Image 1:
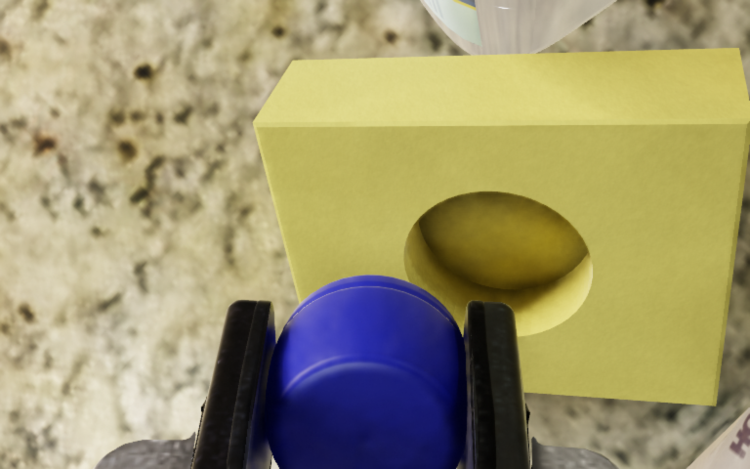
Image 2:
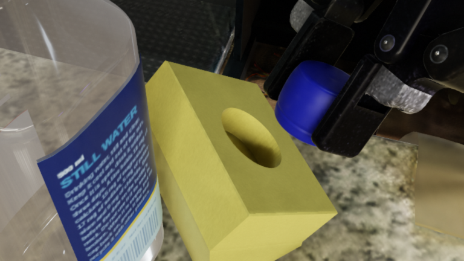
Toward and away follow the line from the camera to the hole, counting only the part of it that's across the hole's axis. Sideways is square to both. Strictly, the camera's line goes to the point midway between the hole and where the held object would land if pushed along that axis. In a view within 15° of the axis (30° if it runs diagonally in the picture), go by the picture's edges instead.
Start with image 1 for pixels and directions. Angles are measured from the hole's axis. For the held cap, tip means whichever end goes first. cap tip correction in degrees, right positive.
8
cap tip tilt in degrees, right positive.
-8
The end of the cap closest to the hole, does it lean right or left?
It leans left.
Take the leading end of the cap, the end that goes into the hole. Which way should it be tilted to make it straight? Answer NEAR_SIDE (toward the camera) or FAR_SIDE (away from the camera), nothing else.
NEAR_SIDE
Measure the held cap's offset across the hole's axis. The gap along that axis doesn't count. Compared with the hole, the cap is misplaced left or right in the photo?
Left
